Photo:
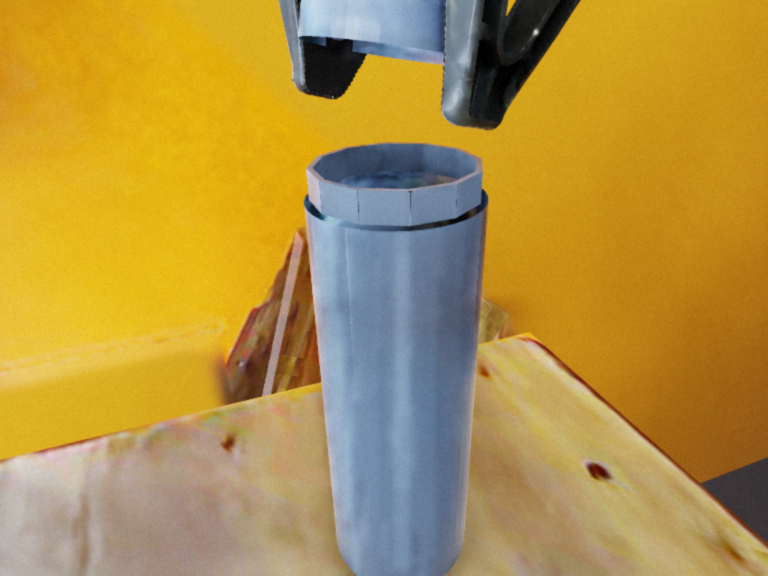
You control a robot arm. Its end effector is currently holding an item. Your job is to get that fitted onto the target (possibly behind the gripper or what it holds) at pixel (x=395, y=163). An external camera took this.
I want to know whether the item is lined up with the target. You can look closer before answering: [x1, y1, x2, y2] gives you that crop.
[260, 0, 560, 300]
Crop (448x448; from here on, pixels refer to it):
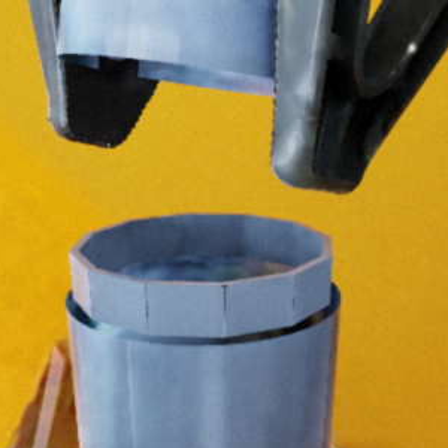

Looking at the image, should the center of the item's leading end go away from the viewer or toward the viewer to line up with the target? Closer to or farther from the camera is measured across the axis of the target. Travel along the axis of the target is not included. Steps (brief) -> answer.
Bottom at (208, 80), target at (202, 243)
Gap along the axis ≈ 23.8 mm
Pushed straight on, it lands at (209, 237)
Its miss has a component of 6.2 px away from the viewer
Scale that way ≈ 1.67 px/mm
Offset = 6.2 / 1.67 = 3.7 mm
Final answer: Toward

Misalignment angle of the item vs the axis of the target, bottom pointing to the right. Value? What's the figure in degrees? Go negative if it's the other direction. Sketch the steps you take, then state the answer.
Bottom at (208, 80)
10 mm back along its center line: (218, 7)
If it were straight, that would be at (207, 5)
The difference has a component of 10.9 px to the right
At about 6.88 px/mm, that's 10.9 / 6.88 = 1.6 mm
Its top leans asin(1.6 / 10) = 9° that way, so its bottom points to the left
Final answer: -9

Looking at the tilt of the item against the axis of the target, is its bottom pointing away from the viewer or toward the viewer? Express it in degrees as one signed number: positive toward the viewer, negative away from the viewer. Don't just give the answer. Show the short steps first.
If it were straight, the item would be seen about 85° from end-on
It's seen about 94° from end-on
Its top leans 94 - 85 = 9° away from the viewer, so its bottom points toward the viewer
Final answer: 9
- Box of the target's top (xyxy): [70, 212, 332, 285]
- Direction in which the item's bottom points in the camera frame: [-0.14, 0.93, 0.34]
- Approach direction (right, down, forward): [0.02, 0.88, 0.48]
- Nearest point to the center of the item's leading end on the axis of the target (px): (200, 83)
